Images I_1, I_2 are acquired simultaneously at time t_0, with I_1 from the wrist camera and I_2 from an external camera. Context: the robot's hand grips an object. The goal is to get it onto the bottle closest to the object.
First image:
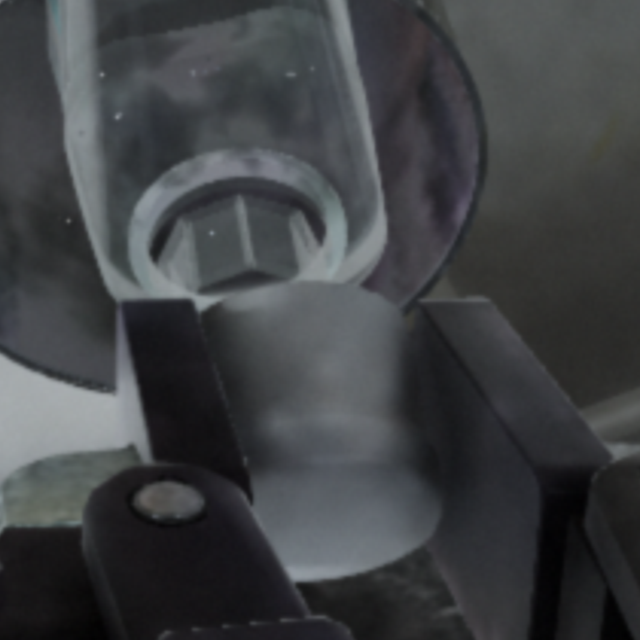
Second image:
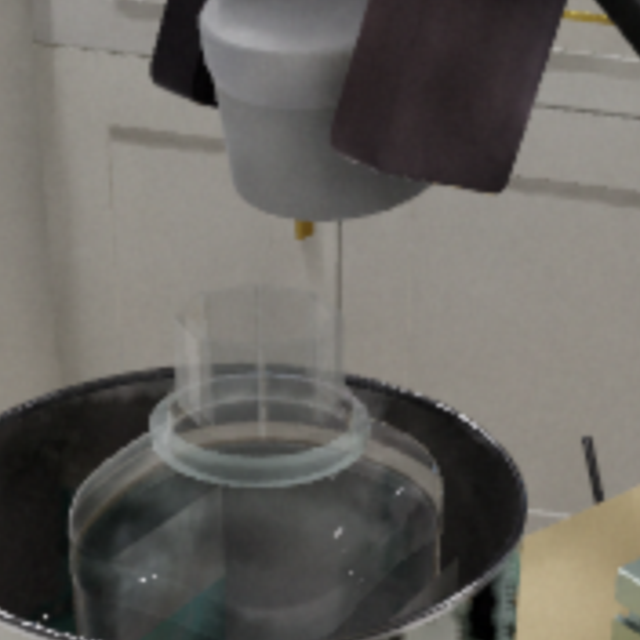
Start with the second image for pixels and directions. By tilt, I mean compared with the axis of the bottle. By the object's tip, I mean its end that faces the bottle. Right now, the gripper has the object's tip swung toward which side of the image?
Right
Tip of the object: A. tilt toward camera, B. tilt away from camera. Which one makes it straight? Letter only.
A
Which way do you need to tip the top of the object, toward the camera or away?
away
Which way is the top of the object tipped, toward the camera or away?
toward
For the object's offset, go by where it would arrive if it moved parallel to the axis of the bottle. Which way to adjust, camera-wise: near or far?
Near.
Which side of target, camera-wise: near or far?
Far.
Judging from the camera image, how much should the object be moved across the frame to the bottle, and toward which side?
8.5 mm toward the left
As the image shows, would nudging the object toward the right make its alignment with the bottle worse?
Yes
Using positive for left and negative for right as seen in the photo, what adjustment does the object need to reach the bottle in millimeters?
+8.5 mm
